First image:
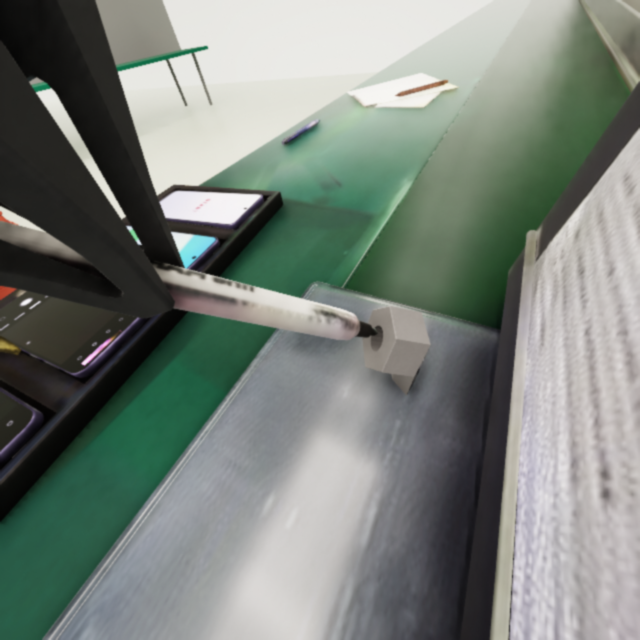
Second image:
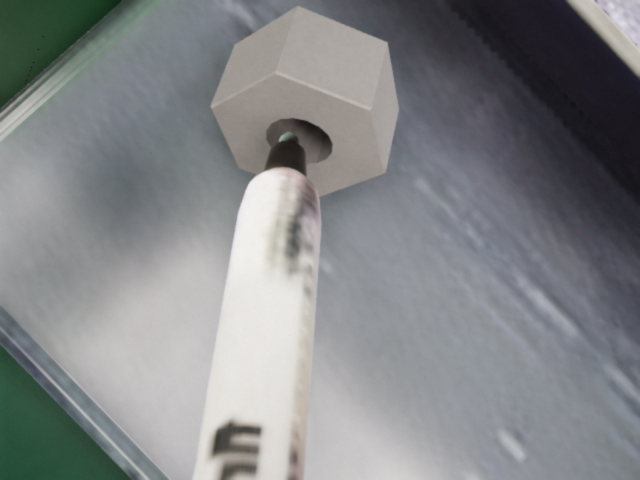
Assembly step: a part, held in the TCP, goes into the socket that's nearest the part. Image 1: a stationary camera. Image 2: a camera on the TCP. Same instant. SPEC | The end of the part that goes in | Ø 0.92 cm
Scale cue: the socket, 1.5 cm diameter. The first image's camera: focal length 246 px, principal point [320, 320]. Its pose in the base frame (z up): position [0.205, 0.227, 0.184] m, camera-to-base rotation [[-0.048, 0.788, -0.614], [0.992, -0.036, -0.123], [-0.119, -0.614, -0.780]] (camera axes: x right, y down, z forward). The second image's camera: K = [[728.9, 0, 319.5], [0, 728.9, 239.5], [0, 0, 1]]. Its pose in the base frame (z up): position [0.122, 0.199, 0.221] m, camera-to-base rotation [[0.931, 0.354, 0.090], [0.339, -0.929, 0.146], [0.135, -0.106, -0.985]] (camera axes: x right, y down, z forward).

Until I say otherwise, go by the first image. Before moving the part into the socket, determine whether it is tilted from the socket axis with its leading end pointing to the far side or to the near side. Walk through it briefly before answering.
If it were straight, the part would be seen about 64° from end-on
It's seen about 51° from end-on
Its back end leans 64 - 51 = 13° to the near side, so its leading end points to the far side
Answer: far side
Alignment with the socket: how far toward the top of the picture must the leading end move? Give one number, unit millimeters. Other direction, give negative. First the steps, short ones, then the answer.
Leading end at [376, 332], socket at [376, 338]
Gap along the axis ≈ 0.6 mm
Pushed straight in, it lands at [377, 333]
Its miss has a component of 5.4 px toward the top of the picture
Scale that way ≈ 1.73 px/mm
Offset = 5.4 / 1.73 = 3.1 mm
Answer: -3.1
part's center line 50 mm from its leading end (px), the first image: [297, 314]
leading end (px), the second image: [289, 135]
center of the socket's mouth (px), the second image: [299, 141]
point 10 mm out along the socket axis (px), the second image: [288, 177]
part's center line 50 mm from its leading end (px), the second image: [267, 322]
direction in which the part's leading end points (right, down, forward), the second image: [0.05, -0.74, 0.67]
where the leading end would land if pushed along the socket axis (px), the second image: [290, 133]
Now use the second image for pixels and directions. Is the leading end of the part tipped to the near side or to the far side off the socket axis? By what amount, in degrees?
far side, 12 deg
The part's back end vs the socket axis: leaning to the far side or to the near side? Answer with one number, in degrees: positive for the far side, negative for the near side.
-12
